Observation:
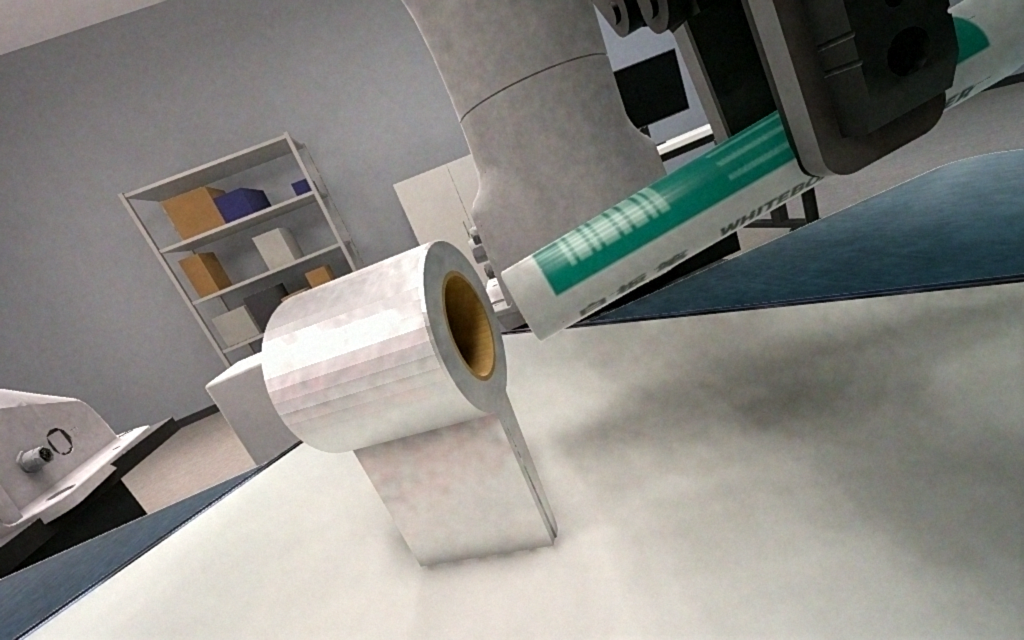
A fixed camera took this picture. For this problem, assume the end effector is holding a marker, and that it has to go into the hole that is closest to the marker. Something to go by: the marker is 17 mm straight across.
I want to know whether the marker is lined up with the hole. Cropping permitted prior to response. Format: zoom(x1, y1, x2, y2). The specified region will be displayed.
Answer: zoom(360, 70, 870, 580)
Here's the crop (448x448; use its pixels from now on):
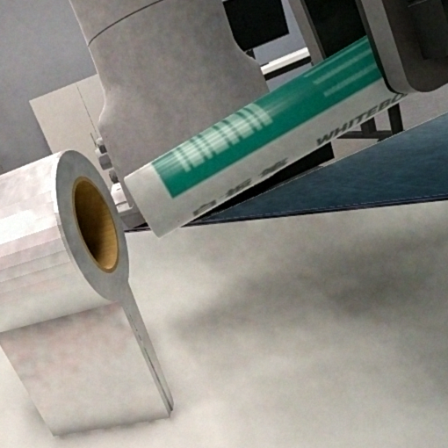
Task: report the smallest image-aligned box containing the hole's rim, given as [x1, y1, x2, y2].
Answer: [74, 180, 117, 268]
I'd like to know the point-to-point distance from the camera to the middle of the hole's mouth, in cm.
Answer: 8.2 cm
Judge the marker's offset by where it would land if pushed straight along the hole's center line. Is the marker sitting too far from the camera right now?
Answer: Yes
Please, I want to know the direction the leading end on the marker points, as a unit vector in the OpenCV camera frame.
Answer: [-0.86, 0.50, 0.08]
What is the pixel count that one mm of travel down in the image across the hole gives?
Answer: 4.6
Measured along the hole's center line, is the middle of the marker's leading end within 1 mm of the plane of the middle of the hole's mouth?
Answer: No
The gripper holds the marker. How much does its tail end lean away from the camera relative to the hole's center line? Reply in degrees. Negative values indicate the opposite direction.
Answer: 11.3
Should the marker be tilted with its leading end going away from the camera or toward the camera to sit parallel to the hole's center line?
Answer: Away
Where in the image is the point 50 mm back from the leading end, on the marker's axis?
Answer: (327, 100)
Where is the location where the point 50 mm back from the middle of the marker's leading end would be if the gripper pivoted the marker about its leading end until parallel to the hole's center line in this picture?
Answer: (364, 136)
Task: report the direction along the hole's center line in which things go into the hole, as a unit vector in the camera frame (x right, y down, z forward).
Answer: [-0.92, 0.29, 0.27]
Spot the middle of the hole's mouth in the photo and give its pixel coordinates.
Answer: (97, 224)
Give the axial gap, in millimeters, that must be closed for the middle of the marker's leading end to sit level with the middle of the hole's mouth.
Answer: 7.1 mm
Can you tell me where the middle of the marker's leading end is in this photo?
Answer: (140, 208)
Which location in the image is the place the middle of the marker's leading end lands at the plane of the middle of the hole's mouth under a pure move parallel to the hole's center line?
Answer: (114, 217)
